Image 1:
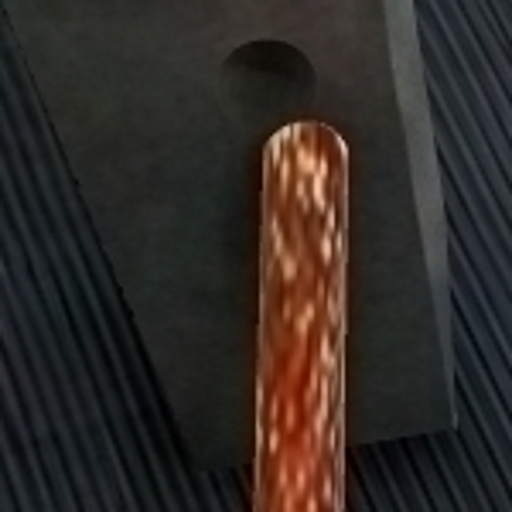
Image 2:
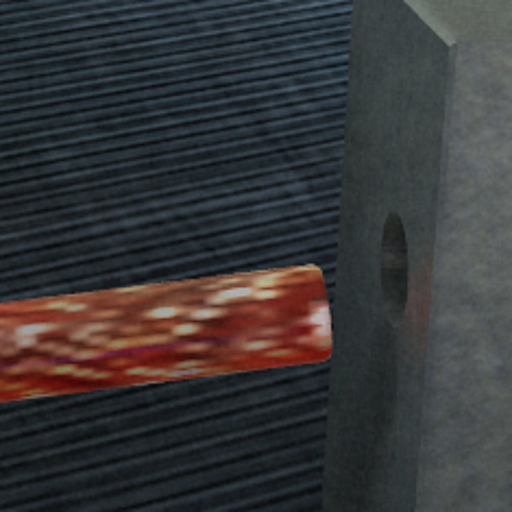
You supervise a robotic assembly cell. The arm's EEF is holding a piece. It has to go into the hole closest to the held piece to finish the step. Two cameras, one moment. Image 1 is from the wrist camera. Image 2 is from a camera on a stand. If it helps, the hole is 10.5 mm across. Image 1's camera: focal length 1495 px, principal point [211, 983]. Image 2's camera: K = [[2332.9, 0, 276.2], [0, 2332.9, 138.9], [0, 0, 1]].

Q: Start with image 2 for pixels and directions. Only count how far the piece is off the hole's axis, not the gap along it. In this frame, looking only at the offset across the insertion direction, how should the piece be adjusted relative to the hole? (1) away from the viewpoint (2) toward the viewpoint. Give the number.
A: 1

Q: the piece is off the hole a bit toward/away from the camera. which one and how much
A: toward, 2.4 mm

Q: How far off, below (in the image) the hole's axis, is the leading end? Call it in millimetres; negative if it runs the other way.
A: 3.7

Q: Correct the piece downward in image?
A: No

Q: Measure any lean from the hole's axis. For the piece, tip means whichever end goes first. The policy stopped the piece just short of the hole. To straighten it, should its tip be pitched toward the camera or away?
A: Its tip should be pitched away from the camera.

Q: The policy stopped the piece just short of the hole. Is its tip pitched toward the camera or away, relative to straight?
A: Its tip is pitched toward the camera.
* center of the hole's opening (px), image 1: [265, 86]
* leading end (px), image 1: [305, 151]
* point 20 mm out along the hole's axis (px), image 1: [265, 235]
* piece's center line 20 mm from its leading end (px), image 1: [302, 324]
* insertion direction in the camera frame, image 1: [0.02, -0.94, 0.34]
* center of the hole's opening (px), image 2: [394, 268]
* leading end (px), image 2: [324, 312]
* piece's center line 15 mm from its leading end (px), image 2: [155, 333]
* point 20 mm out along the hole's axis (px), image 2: [173, 272]
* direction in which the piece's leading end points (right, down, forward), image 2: [0.99, -0.12, 0.10]
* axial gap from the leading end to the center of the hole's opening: 7.0 mm
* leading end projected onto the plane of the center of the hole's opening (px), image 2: [401, 310]
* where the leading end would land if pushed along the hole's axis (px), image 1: [304, 101]
